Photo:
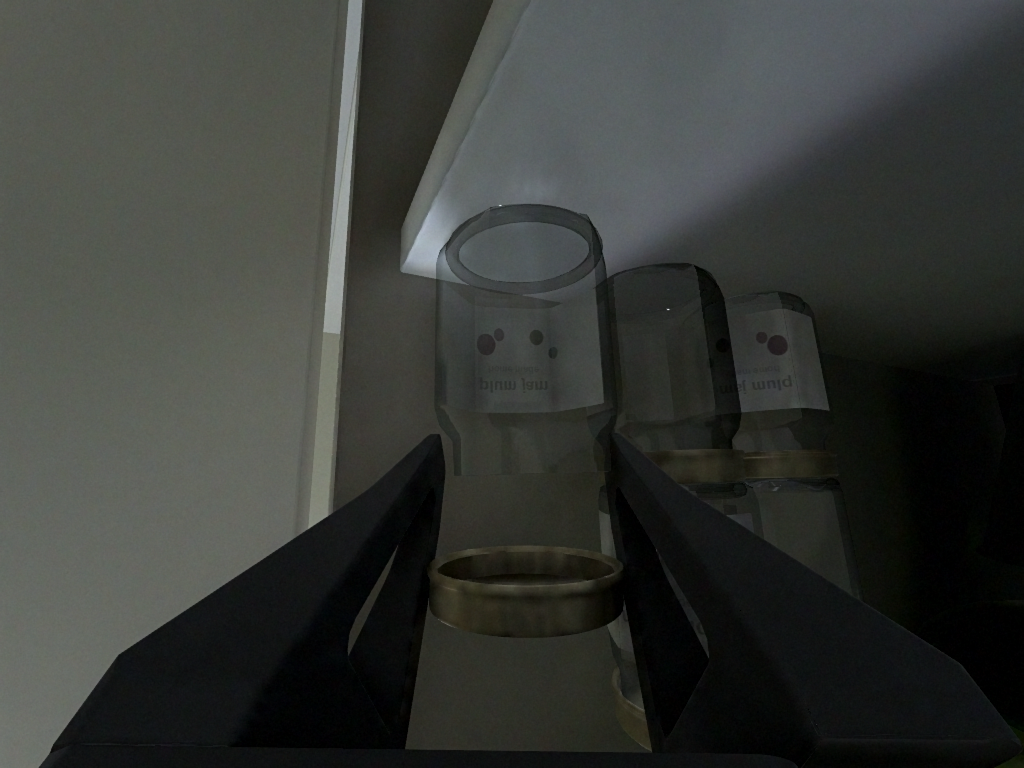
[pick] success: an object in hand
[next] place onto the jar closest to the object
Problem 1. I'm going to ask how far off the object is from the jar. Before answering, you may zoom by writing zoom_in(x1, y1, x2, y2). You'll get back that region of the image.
zoom_in(340, 320, 710, 690)
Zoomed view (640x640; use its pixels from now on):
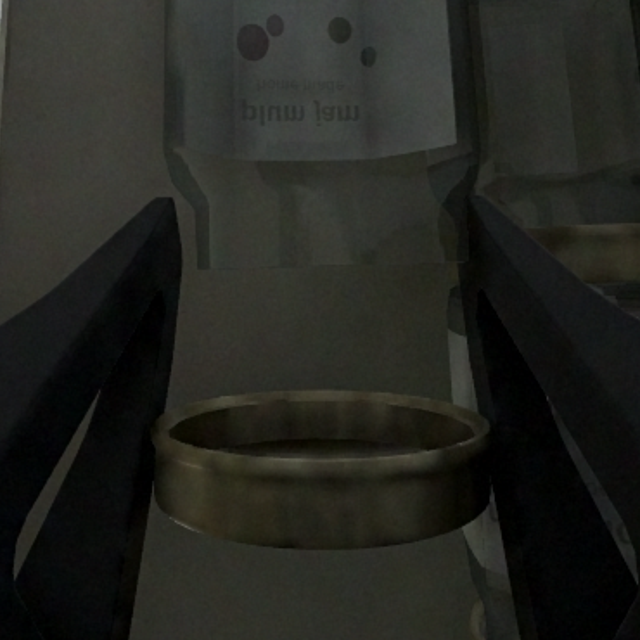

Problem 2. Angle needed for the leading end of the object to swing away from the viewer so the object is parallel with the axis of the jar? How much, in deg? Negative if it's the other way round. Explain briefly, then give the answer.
Leading end at [320, 417]
10 mm back along its center line: [321, 492]
If it were straight, that would be at [322, 492]
The difference has a component of 0.0 px away from the viewer
At about 2.16 px/mm, that's 0.0 / 2.16 = 0.0 mm
Its rear end leans asin(0.0 / 10) = 0° that way
Final answer: 0

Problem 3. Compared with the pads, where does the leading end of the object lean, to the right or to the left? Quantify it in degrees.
0 degrees
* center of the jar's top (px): [331, 266]
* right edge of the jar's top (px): [467, 262]
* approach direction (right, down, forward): [-0.03, -0.98, 0.22]
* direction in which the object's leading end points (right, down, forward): [0.00, -0.98, 0.21]
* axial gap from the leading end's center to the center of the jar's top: 21.2 mm
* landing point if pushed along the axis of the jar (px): [315, 266]
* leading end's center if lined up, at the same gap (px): [337, 413]
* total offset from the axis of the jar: 3.3 mm
